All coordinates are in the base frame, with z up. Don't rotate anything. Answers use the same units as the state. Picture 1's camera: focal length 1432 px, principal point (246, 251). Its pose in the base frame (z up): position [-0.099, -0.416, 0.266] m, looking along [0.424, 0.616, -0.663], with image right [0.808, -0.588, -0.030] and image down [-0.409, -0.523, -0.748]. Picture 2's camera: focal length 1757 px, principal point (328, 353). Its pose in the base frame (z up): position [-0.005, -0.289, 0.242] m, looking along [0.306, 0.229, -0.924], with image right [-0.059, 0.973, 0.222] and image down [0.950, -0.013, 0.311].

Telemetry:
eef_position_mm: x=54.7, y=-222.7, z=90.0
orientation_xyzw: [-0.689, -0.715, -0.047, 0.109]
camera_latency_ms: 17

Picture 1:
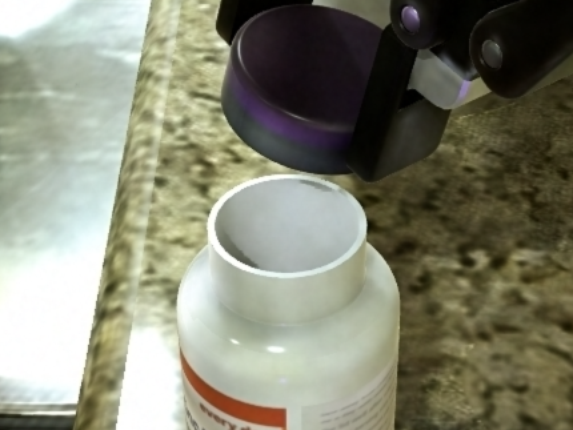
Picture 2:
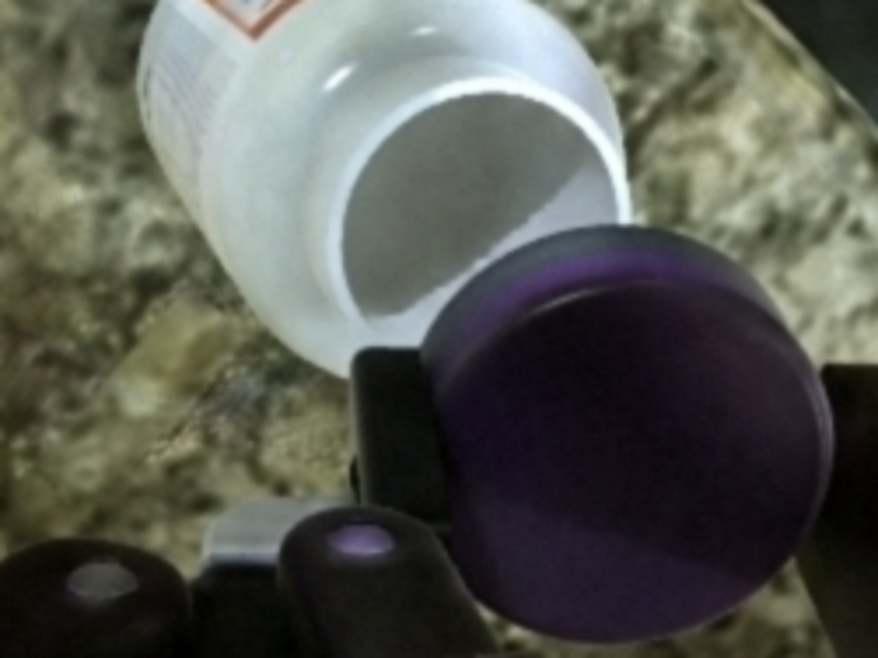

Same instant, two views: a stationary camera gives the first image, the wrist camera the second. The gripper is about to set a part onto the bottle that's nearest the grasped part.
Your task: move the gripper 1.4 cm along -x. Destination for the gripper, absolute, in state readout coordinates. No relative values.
x=40.7, y=-222.7, z=90.0
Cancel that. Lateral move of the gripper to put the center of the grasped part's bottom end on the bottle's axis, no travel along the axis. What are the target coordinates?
x=42.1, y=-230.0, z=90.0
